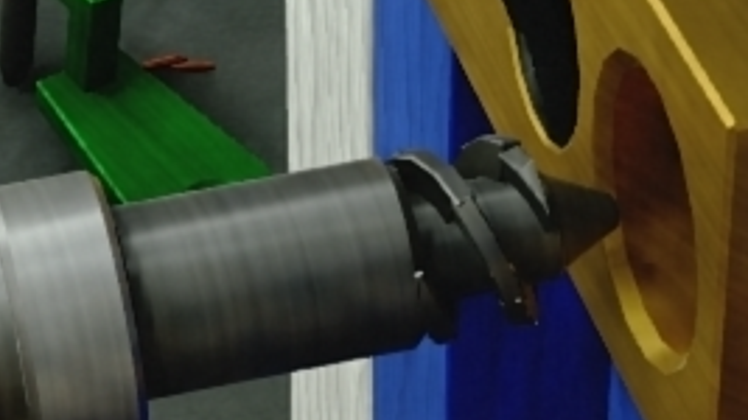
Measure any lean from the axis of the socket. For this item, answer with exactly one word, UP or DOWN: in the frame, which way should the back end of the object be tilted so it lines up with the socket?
UP

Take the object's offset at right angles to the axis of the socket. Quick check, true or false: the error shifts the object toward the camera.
False

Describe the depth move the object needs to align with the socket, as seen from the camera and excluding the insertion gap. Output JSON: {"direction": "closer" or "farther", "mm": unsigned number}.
{"direction": "closer", "mm": 3.9}

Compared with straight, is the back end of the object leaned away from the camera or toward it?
Away from the camera
